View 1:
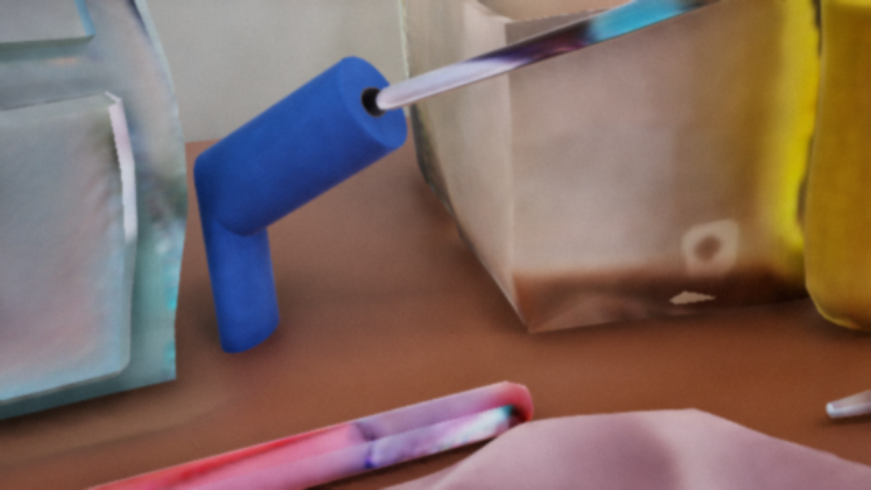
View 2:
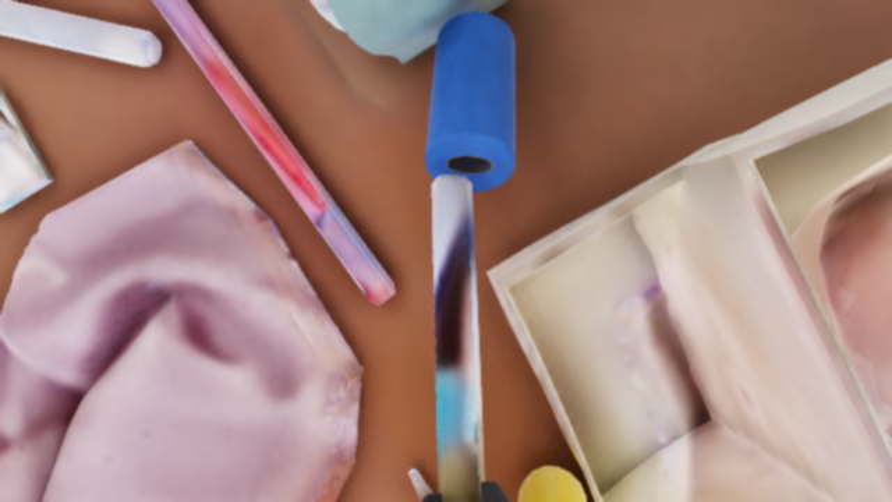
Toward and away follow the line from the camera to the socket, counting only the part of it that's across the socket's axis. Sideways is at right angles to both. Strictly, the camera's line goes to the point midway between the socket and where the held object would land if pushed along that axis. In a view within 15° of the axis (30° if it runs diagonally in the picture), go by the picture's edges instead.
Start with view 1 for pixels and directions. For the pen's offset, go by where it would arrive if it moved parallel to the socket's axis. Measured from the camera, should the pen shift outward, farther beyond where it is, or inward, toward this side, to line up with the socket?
Outward

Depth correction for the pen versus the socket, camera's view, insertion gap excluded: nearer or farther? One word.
farther

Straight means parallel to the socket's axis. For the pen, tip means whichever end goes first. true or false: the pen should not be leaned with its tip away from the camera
false

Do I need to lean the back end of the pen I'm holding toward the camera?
Yes.

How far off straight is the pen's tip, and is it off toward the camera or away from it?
5°, toward the camera

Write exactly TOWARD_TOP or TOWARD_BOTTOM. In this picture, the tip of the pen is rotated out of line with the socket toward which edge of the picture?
TOWARD_TOP

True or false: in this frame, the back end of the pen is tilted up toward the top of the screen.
False

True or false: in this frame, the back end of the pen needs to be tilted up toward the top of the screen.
True

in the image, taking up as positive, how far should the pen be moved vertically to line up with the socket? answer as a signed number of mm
+1 mm

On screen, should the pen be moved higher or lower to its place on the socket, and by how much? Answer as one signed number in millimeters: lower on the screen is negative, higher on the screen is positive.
+1 mm

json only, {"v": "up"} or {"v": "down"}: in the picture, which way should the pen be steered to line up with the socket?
{"v": "up"}
